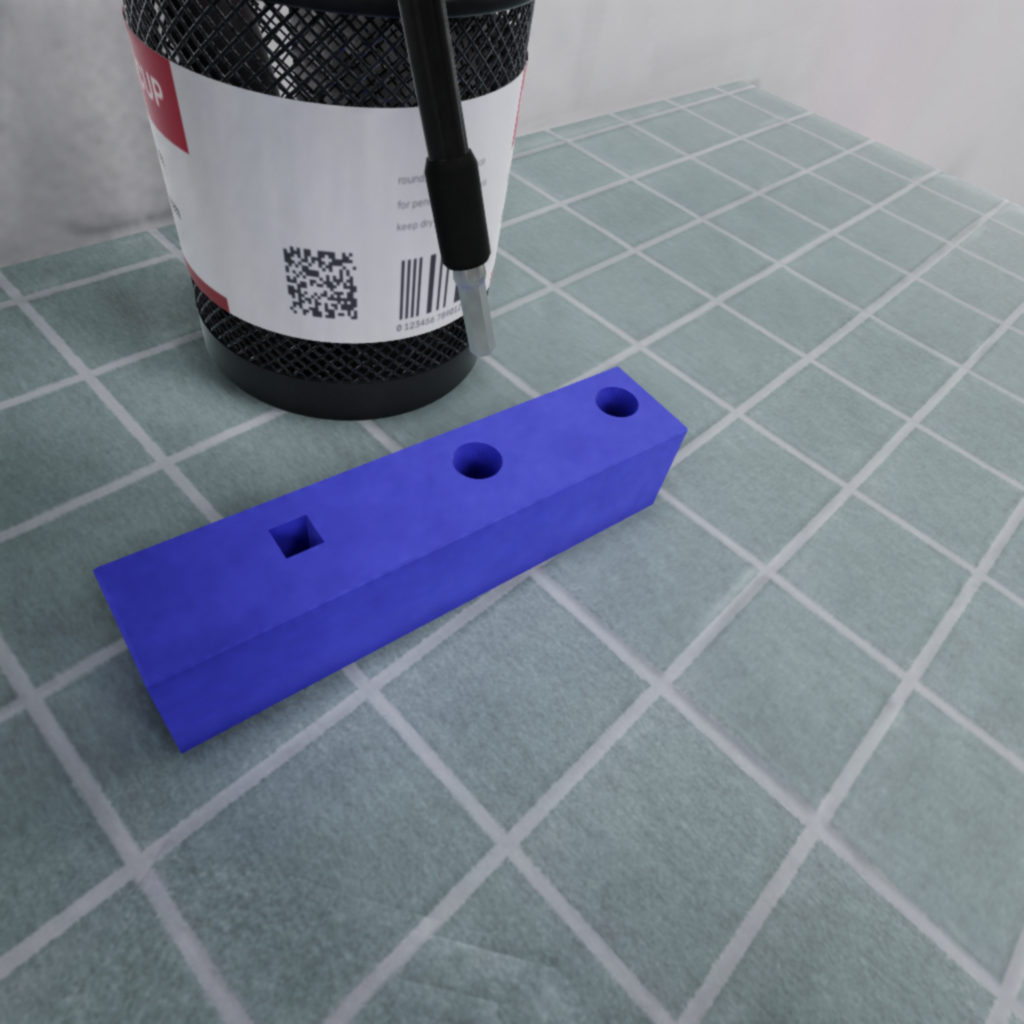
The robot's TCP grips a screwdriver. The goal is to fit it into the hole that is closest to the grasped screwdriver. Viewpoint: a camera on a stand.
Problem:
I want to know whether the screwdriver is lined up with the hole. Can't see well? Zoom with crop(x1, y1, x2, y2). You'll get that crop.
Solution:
crop(220, 130, 620, 530)
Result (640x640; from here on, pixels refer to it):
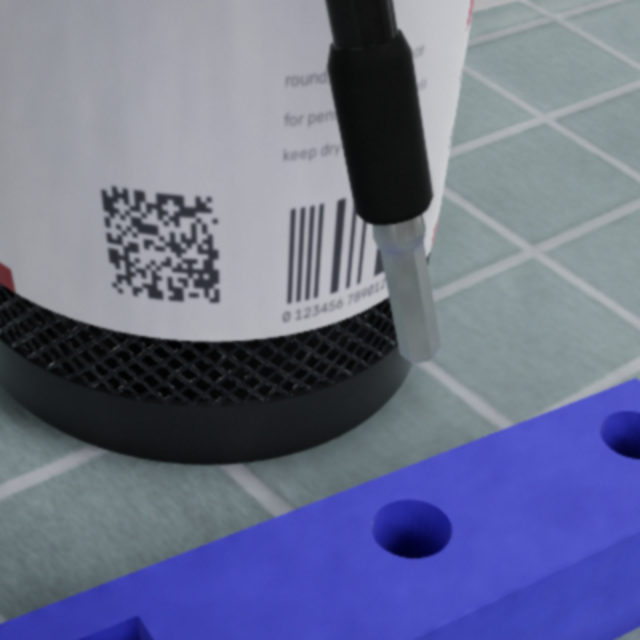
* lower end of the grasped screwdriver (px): (421, 356)
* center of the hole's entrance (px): (411, 528)
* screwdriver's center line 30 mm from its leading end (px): (365, 58)
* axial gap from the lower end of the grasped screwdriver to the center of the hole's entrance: 30.1 mm
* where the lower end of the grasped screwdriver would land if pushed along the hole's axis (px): (393, 546)

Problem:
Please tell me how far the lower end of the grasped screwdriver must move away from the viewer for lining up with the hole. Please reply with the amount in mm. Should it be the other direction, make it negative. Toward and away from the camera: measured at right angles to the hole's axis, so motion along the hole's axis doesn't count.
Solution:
3.7

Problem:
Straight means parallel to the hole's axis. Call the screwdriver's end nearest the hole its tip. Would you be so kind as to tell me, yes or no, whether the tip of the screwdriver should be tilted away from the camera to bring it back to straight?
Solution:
Yes

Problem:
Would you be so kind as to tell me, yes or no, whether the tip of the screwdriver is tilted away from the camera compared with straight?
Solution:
No

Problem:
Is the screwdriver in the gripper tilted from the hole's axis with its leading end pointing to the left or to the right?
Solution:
right

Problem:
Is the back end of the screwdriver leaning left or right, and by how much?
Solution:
Left, 18°
